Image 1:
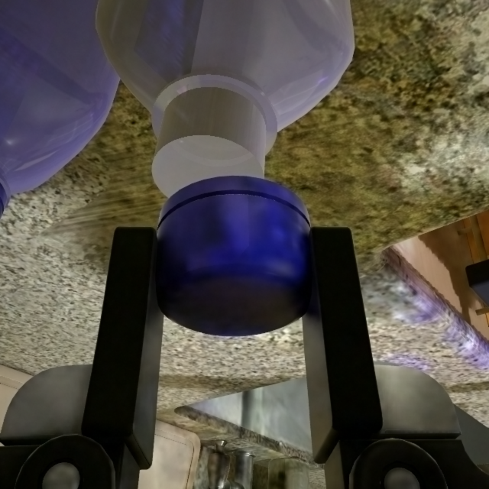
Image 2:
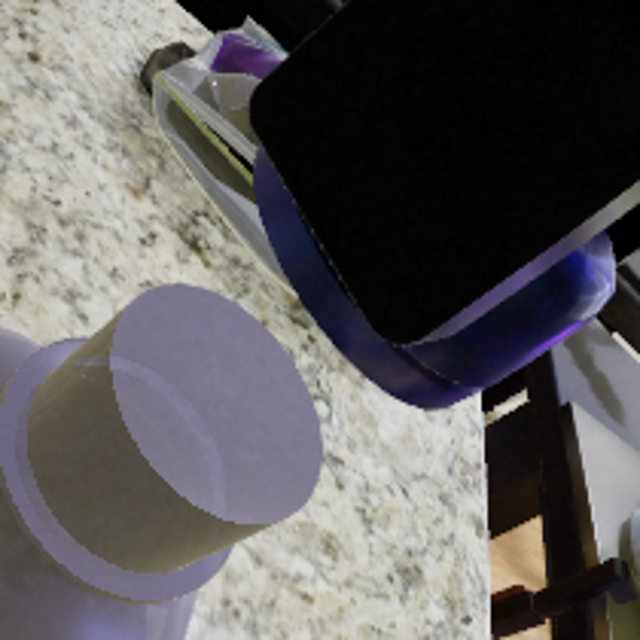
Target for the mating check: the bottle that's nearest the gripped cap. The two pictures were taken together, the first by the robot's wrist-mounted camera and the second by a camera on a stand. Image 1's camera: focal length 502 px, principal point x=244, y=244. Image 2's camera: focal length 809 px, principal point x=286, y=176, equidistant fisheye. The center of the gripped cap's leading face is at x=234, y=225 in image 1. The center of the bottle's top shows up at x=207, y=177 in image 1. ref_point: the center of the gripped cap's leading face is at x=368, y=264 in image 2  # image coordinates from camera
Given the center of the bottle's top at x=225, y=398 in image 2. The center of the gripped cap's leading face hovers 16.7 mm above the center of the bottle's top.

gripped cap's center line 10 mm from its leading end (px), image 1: x=234, y=267
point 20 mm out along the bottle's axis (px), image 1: x=197, y=248
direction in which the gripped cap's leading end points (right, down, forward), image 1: [-0.02, -0.83, 0.56]
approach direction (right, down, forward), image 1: [0.06, -0.81, 0.58]
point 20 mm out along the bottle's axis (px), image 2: x=376, y=291
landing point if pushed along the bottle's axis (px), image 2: x=254, y=350
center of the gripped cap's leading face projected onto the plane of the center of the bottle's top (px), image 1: x=239, y=166
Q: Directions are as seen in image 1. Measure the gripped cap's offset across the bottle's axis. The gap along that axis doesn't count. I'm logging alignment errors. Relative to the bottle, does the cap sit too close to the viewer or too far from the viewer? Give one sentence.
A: It sits too close to the viewer.
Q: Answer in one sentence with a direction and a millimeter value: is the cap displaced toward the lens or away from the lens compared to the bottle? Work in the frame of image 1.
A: It is displaced 4.9 mm toward the lens.
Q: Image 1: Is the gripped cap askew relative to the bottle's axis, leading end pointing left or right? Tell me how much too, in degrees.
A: left, 5°
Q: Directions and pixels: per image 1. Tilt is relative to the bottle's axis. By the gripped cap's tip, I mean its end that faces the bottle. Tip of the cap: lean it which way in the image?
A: Right
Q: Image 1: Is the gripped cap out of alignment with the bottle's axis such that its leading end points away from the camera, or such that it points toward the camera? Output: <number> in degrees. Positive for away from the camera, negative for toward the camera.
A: -1
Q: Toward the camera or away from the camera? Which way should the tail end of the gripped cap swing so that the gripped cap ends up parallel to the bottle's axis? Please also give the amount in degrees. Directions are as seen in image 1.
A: toward, 1°
